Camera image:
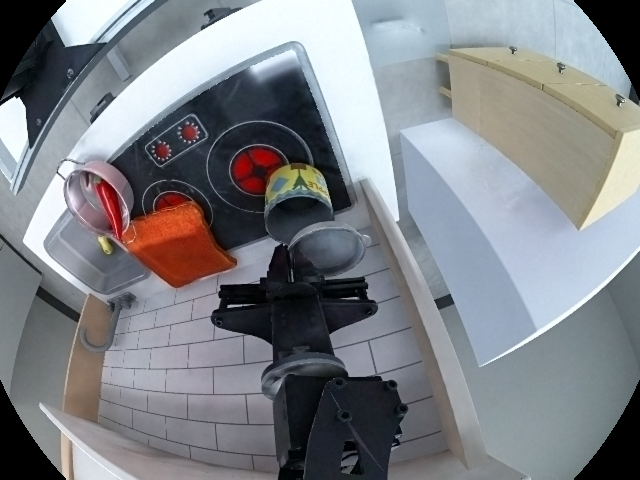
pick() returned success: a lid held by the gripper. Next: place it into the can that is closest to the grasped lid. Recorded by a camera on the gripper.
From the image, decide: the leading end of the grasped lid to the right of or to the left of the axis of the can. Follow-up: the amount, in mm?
18.5 mm right
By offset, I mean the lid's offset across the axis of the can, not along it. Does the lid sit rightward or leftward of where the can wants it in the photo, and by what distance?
Rightward, 18.5 mm
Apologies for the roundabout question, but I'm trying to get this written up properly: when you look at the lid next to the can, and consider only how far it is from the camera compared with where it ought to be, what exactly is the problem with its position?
It's too far from the camera
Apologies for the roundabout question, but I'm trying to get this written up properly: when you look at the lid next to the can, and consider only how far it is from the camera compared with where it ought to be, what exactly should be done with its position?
Move it closer to the camera
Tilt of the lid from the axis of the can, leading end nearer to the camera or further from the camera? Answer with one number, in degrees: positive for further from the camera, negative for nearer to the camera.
-1
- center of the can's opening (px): [299, 222]
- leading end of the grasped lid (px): [325, 246]
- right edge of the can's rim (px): [332, 218]
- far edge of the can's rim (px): [303, 244]
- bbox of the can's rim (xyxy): [266, 196, 332, 244]
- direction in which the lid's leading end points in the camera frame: [-0.13, -0.75, 0.65]
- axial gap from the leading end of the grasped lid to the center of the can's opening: 28.8 mm
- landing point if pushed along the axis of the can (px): [320, 222]
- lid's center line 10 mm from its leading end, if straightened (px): [326, 256]
